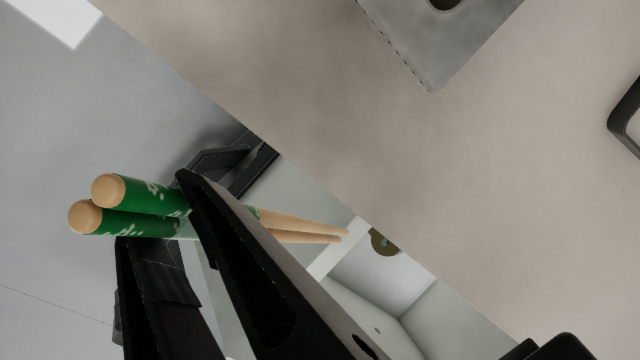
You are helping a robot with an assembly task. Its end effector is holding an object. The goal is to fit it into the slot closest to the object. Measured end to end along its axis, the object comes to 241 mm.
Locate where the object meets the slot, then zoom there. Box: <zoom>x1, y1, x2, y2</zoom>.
<zoom>310, 200, 420, 310</zoom>
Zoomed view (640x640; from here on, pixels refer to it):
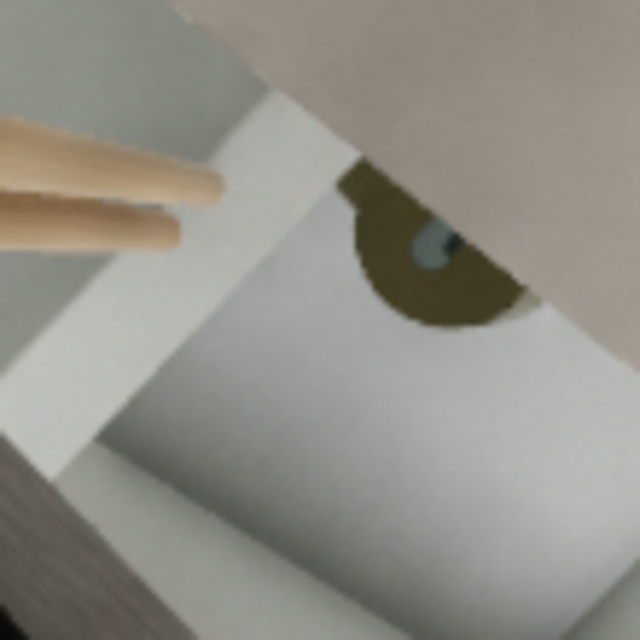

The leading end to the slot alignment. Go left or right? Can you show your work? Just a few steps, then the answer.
Leading end at (185, 210), slot at (447, 232)
Gap along the axis ≈ 129.7 mm
Pushed straight in, it lands at (396, 223)
Its miss has a component of 50.4 px left
Scale that way ≈ 6.1 px/mm
Offset = 50.4 / 6.1 = 8.3 mm
Answer: right

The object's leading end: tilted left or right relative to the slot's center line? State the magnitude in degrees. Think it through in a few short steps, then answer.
Leading end at (185, 210)
50 mm back along its center line: (84, 196)
If it were straight, that would be at (54, 202)
The difference has a component of 30.3 px right
At about 9.47 px/mm, that's 30.3 / 9.47 = 3.2 mm
Its rear end leans asin(3.2 / 50) = 4° that way, so its leading end points left
Answer: left, 4°
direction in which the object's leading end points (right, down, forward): [0.25, 0.14, 0.96]
